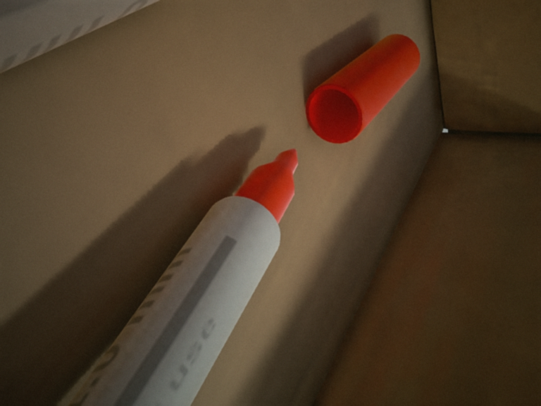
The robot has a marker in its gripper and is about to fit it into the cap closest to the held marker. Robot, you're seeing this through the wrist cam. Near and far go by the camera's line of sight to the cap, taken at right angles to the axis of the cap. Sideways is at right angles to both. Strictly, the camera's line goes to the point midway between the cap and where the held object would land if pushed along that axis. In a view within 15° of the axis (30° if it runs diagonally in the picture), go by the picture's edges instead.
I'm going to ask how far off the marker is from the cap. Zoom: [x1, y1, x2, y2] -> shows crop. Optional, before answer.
[210, 40, 460, 290]
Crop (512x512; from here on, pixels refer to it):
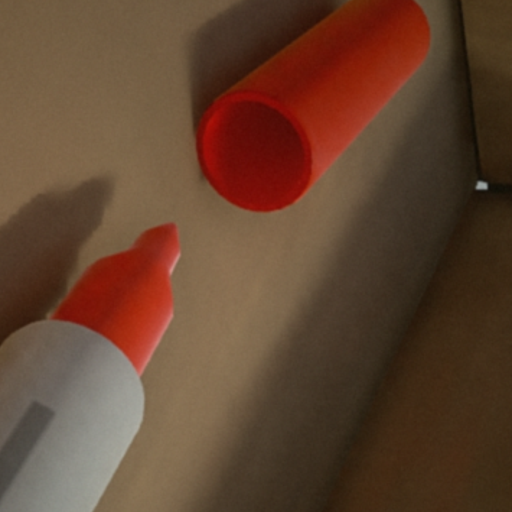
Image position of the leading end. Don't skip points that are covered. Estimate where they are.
(171,227)
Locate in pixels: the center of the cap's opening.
(252,153)
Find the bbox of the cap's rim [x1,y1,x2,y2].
[202, 100, 304, 204]
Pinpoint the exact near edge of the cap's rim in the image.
(289,120)
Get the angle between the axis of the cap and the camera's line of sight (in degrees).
32 degrees
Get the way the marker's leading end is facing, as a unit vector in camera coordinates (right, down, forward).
[0.37, -0.59, 0.72]
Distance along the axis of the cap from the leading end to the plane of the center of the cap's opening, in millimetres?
16.0 mm
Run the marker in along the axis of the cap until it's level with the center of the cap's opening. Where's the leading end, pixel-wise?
(250,156)
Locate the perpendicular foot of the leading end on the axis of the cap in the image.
(174,224)
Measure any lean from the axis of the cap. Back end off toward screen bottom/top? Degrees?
Toward screen bottom, 10°
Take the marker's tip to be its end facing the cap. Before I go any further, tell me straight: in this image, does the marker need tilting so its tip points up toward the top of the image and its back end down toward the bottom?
No
